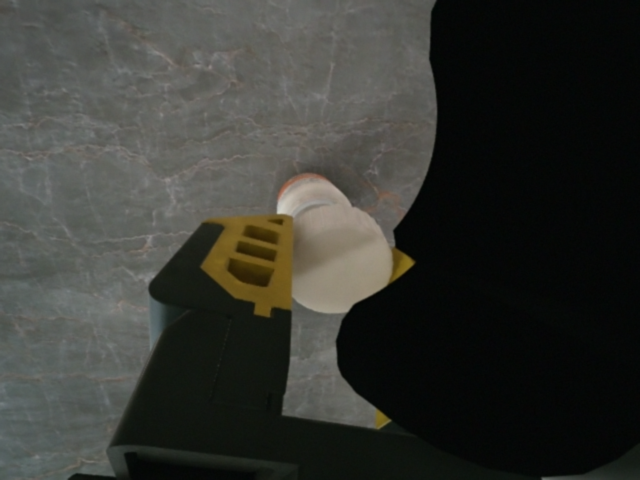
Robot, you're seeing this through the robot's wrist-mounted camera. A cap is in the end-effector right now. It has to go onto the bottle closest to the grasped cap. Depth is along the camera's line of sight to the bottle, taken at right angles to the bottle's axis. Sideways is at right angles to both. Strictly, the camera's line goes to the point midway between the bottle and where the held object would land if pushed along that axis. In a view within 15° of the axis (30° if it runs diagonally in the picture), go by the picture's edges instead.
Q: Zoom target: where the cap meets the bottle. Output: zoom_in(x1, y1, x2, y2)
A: zoom_in(230, 150, 430, 350)
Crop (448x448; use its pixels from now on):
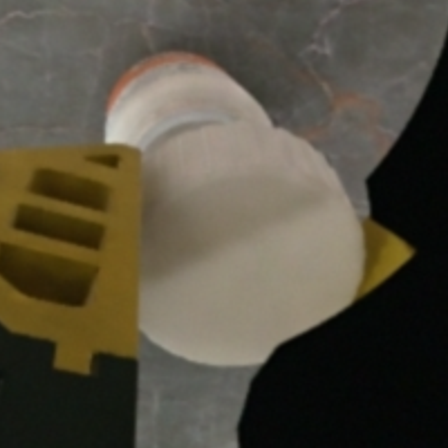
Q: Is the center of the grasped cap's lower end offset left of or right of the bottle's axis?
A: Right
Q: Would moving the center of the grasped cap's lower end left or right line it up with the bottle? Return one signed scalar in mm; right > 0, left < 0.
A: -2.7
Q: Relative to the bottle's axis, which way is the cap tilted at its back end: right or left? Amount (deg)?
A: 6° left
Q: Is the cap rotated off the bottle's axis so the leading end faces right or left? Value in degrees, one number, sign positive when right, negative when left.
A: 6
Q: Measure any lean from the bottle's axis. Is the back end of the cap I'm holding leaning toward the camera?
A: No.
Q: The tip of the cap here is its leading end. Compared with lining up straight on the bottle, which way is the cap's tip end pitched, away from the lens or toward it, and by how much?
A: Toward the lens, 12°
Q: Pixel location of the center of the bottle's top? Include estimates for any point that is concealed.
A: (203, 190)
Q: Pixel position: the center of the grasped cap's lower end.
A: (232, 226)
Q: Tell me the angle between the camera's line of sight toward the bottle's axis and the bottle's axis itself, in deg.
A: 18
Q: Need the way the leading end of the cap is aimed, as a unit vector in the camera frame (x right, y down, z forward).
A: [-0.08, -0.50, 0.86]
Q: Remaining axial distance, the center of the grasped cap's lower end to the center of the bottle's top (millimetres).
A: 27.1 mm
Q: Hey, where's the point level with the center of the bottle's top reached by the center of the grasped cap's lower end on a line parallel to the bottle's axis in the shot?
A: (214, 185)
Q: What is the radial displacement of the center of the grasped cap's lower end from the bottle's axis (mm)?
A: 2.7
